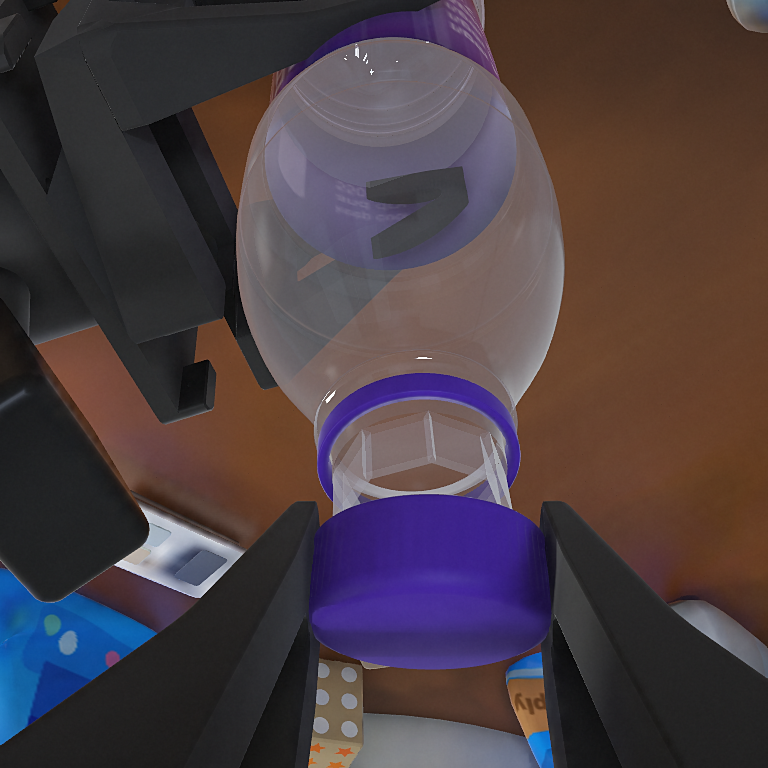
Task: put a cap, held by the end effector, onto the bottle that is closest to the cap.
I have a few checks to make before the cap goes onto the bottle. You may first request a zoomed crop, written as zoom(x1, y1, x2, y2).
zoom(300, 400, 640, 740)
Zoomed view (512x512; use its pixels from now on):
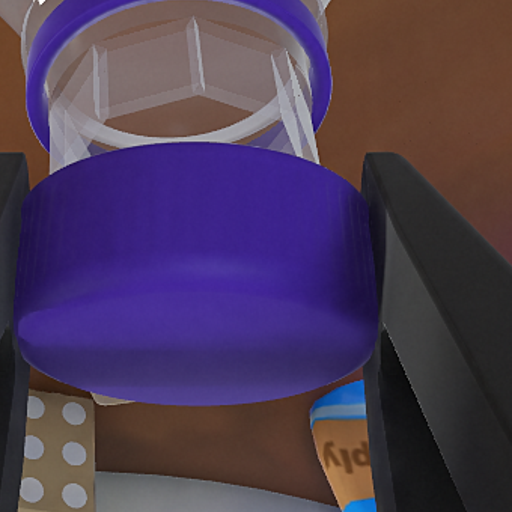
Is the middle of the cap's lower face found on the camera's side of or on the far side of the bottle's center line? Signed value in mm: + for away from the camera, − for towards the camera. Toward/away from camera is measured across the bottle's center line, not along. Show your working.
Leading end at (193, 222), bottle at (187, 180)
Gap along the axis ≈ 6.3 mm
Pushed straight on, it lands at (188, 165)
Its miss has a component of 14.8 px towards the camera
Scale that way ≈ 7.33 px/mm
Offset = 14.8 / 7.33 = 2.0 mm
So: -2.0
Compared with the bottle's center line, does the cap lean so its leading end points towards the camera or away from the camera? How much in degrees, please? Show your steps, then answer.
If it were straight, the cap would be seen about 52° from end-on
It's seen about 65° from end-on
Its back end leans 65 - 52 = 13° away from the camera, so its leading end points towards the camera
So: 13 degrees towards
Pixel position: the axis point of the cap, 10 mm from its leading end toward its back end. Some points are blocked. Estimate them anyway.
(194, 336)
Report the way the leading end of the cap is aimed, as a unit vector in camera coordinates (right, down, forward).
[0.02, -0.82, 0.57]
